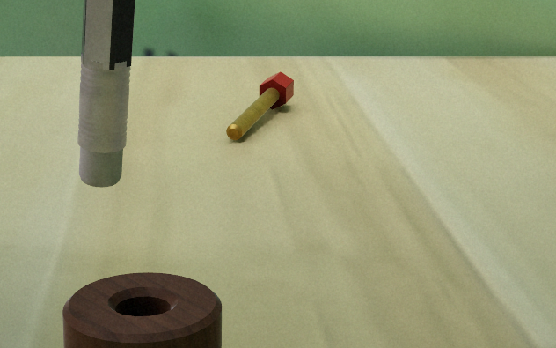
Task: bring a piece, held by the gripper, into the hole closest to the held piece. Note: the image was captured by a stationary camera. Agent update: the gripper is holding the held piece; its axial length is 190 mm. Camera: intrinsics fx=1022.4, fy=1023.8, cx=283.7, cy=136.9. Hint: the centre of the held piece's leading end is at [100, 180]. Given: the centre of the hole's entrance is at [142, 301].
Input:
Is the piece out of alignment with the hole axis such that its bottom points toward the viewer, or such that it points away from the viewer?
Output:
Away

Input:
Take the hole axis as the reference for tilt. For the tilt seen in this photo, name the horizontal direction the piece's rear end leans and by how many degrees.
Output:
Right, 4°

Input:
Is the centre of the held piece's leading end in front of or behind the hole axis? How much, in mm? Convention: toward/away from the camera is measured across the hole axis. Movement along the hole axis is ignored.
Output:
1 mm in front

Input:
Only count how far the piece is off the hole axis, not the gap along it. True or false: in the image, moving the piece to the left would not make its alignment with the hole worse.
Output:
False

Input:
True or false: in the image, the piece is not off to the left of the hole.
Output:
False

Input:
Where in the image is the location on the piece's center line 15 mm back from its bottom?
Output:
[104, 91]

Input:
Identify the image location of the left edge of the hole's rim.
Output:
[111, 302]

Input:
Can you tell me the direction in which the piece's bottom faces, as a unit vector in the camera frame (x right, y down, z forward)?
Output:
[-0.12, 0.91, 0.40]

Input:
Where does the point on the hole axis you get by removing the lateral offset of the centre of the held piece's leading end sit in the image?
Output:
[141, 178]

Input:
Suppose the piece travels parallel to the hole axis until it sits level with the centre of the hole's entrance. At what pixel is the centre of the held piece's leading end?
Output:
[102, 304]
